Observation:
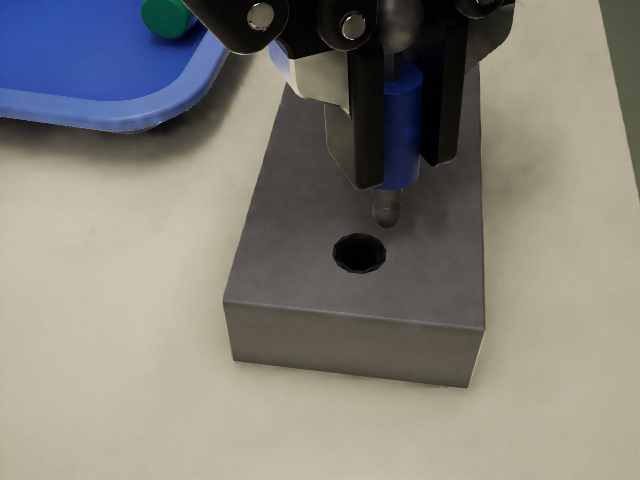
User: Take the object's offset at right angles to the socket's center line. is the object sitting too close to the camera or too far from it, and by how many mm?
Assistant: too far from the camera, 5.2 mm
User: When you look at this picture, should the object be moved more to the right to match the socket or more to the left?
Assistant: left
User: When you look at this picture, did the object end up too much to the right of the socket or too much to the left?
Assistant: right
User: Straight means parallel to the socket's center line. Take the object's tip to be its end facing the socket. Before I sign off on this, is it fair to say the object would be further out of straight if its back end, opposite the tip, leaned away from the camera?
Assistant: Yes
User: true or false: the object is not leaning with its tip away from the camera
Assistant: true
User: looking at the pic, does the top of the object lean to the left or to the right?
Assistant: left
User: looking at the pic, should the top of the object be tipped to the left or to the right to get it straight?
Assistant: right
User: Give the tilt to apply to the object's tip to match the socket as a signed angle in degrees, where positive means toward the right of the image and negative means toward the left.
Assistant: -3°
